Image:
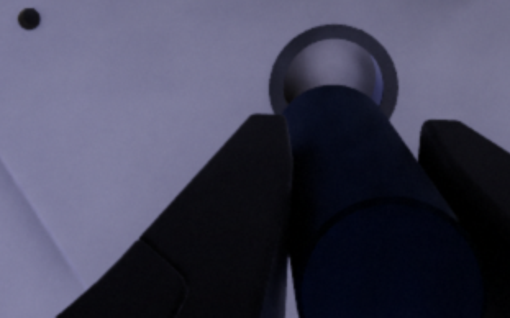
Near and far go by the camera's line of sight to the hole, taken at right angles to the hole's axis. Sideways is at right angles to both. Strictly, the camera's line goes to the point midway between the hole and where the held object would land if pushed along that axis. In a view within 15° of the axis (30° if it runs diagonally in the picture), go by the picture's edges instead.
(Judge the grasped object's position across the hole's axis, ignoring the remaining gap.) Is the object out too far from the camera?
No
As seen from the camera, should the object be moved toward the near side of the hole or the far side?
far
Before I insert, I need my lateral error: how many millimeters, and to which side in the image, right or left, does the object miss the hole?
3.7 mm, left
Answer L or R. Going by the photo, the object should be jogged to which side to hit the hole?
R
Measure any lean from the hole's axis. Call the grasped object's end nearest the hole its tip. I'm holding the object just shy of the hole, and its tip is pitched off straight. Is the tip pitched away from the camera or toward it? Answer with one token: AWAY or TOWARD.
AWAY
